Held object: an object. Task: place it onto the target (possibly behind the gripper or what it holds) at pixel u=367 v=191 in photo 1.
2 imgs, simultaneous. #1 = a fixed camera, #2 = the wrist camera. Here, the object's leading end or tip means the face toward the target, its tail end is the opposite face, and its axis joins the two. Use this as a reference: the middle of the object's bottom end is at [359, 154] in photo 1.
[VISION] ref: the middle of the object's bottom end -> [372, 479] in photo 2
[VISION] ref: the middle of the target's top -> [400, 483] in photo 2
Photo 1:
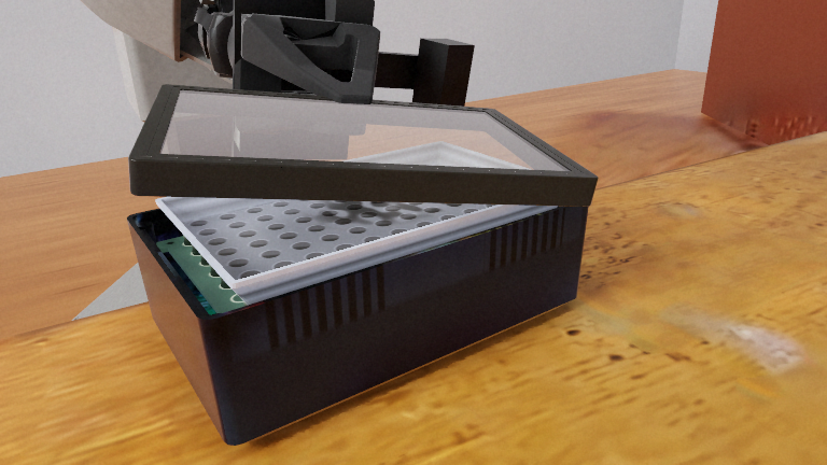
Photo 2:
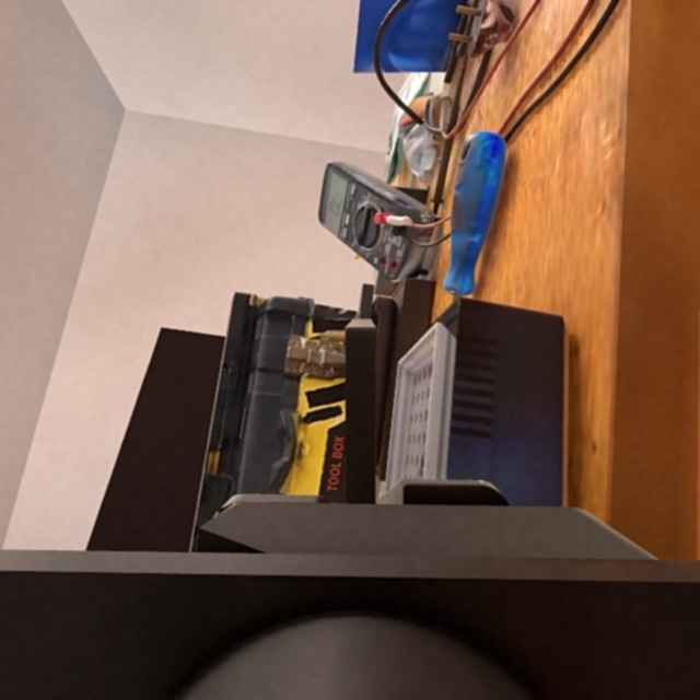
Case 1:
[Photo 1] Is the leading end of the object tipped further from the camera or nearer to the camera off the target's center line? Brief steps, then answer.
Leading end at [359, 154]
10 mm back along its center line: [362, 126]
If it were straight, that would be at [357, 126]
The difference has a component of 0.2 px nearer to the camera
At about 0.64 px/mm, that's 0.2 / 0.64 = 0.3 mm
Its tail end leans asin(0.3 / 10) = 2° that way, so its leading end points further from the camera
=> Further
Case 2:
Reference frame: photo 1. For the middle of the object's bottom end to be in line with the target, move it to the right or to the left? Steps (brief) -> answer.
Leading end at [359, 154], target at [367, 191]
Gap along the axis ≈ 13.1 mm
Pushed straight on, it lands at [361, 189]
Its miss has a component of 5.4 px to the left
Scale that way ≈ 2.77 px/mm
Offset = 5.4 / 2.77 = 1.9 mm
=> Right
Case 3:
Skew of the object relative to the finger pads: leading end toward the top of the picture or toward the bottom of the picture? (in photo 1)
Down
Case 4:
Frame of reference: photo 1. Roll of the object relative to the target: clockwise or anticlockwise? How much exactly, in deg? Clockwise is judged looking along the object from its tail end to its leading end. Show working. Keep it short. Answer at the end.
Across its leading end, its midline runs from [149, 144] to [533, 162]
Matched to the target, that would run from [154, 167] to [502, 144]
So it's rolled about 19° clockwise
=> Clockwise, 19 deg
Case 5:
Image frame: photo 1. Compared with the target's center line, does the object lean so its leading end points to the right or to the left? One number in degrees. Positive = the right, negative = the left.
-9
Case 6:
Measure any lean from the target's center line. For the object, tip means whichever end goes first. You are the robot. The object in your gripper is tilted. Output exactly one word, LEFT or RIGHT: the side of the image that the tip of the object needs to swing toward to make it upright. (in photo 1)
RIGHT
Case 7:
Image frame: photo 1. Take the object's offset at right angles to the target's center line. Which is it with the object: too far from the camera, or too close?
Too far from the camera, 3.0 mm.
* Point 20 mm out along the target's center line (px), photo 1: [364, 136]
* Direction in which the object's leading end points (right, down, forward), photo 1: [-0.13, 0.90, 0.40]
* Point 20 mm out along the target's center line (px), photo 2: [356, 477]
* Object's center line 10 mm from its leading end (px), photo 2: [349, 479]
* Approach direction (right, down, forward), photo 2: [0.99, 0.14, 0.05]
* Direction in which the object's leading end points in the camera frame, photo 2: [1.00, 0.00, -0.03]
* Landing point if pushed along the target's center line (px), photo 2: [402, 483]
